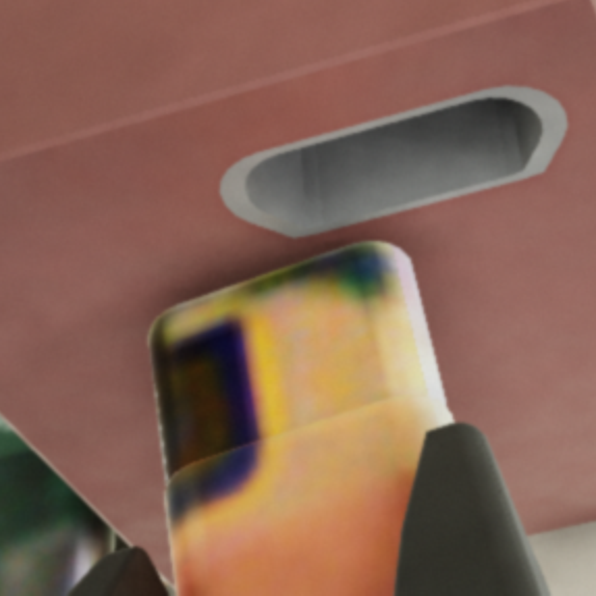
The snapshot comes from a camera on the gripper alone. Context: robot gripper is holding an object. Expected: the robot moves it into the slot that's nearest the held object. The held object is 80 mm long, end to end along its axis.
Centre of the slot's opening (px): (394, 165)
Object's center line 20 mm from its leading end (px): (322, 525)
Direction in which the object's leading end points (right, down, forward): [-0.15, -0.72, 0.68]
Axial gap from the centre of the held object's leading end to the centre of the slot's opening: 2.9 mm
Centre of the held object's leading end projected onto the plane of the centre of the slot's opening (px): (278, 268)
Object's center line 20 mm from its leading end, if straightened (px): (297, 530)
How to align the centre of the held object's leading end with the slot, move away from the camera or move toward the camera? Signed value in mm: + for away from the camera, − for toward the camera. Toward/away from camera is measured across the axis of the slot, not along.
-12.4
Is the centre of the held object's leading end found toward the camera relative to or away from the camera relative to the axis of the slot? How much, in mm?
Away, 12.4 mm
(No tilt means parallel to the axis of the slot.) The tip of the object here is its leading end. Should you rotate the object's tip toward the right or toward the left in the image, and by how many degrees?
Toward the right, 5°
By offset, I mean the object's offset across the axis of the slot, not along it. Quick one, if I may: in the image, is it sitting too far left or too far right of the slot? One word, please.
left
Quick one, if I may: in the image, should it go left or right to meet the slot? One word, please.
right
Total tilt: 5°
